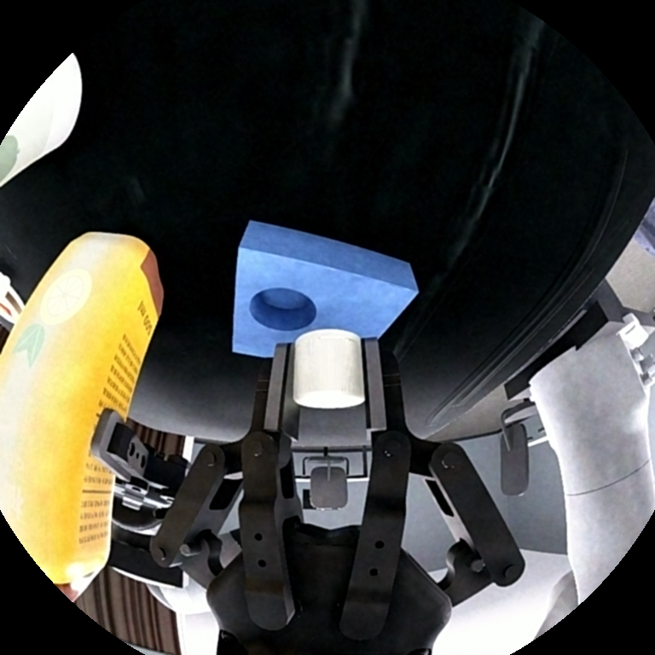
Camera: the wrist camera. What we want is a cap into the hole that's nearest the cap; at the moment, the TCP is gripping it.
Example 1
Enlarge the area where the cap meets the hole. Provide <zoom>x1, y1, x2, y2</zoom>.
<zoom>160, 160, 450, 450</zoom>
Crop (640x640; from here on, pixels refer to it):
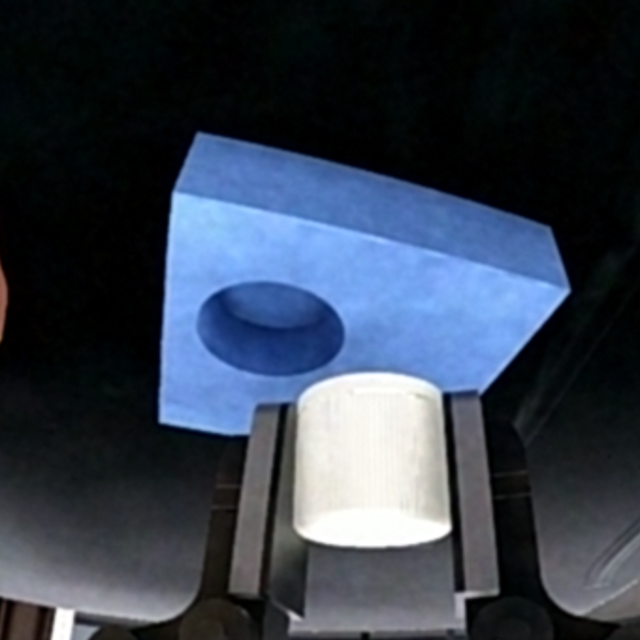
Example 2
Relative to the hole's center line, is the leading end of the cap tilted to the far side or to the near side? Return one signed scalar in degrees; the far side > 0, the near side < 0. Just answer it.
-7
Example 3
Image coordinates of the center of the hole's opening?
(269, 333)
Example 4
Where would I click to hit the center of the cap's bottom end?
(372, 406)
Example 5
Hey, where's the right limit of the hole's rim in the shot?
(344, 338)
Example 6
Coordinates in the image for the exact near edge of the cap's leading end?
(381, 372)
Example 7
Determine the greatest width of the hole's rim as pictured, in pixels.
150
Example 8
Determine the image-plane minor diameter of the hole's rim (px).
94
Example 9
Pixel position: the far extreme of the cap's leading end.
(365, 433)
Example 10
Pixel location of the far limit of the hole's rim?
(272, 376)
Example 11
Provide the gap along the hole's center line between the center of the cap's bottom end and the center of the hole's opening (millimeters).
17
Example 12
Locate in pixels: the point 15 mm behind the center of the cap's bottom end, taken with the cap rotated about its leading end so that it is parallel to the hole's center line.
(373, 476)
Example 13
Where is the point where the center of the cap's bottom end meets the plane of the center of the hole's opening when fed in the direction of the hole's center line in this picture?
(371, 337)
